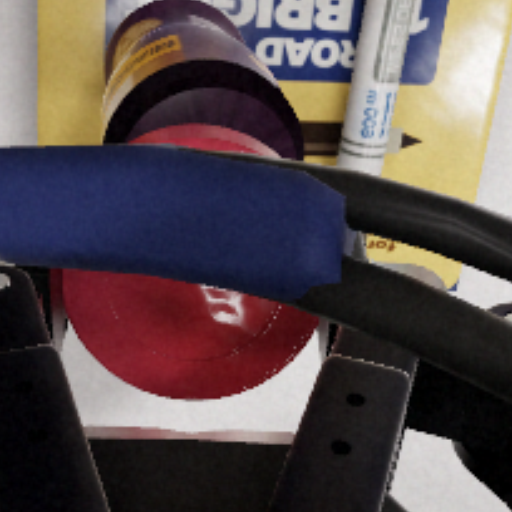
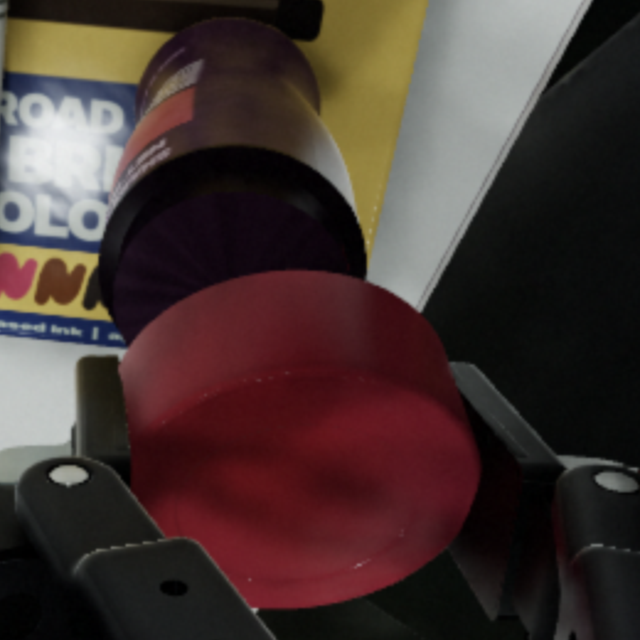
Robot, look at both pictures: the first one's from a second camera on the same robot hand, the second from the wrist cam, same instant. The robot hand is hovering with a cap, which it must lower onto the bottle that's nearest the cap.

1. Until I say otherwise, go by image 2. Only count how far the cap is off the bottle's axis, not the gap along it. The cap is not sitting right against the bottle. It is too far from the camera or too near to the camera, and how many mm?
Too near to the camera, by 1.6 mm.
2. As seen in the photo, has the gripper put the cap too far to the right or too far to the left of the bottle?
It has put it too far to the right.
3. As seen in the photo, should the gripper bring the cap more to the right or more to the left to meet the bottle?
It should bring it more to the left.
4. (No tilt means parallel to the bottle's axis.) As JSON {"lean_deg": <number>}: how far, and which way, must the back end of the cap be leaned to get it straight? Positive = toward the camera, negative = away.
{"lean_deg": 11}
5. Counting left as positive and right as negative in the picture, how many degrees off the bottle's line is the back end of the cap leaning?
-4°
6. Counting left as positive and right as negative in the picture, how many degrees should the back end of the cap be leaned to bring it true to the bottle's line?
4°
